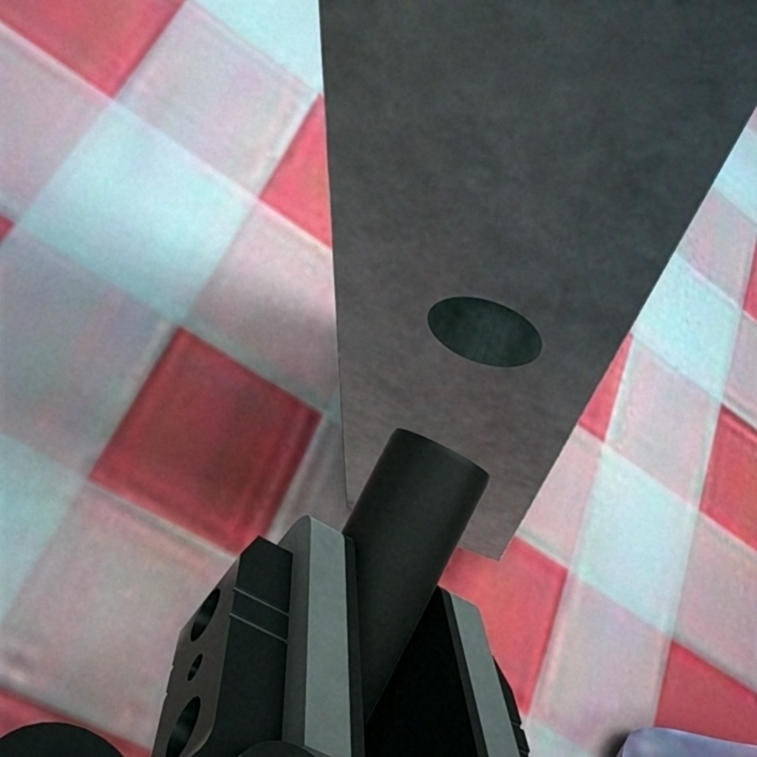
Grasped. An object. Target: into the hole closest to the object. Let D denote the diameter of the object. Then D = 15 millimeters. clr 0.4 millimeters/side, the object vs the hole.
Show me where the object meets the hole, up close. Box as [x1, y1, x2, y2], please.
[200, 170, 640, 610]
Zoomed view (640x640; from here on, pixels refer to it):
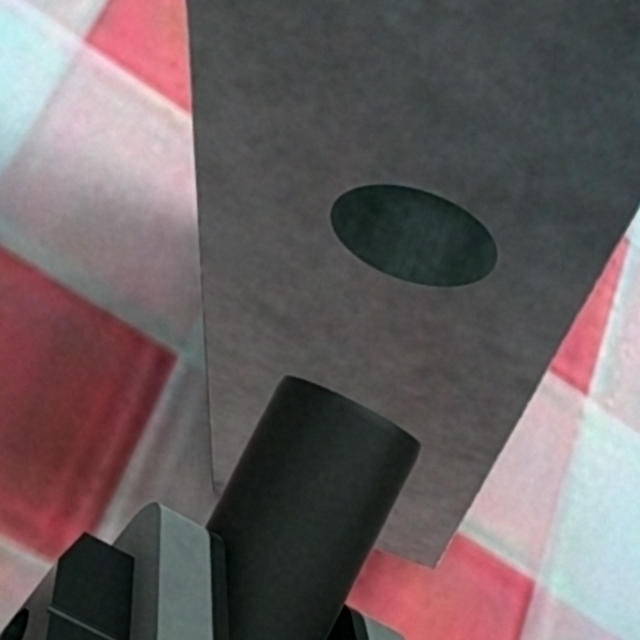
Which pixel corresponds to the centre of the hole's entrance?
x=412, y=238
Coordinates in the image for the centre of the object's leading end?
x=351, y=412
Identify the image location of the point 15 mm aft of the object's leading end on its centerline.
x=278, y=556
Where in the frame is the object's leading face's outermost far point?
x=350, y=423
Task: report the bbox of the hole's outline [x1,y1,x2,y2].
[330, 184, 497, 286]
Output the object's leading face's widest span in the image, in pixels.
159
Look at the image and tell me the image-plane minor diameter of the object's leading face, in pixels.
22
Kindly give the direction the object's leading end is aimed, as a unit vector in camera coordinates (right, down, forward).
[0.46, -0.87, 0.18]
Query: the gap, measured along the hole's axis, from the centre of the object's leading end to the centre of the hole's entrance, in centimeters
1.41
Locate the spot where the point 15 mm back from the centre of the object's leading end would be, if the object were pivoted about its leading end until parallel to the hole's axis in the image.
x=300, y=559
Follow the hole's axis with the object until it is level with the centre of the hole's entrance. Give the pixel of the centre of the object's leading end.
x=394, y=289
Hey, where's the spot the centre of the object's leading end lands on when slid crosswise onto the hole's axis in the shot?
x=366, y=369
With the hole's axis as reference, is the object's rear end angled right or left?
left
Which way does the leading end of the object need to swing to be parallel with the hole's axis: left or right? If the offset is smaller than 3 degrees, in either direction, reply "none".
left
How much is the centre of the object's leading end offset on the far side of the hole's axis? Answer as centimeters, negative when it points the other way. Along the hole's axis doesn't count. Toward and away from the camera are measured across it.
+1.03
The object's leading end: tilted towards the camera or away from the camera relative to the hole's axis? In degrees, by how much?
15 degrees towards
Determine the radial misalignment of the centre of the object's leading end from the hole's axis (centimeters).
1.03
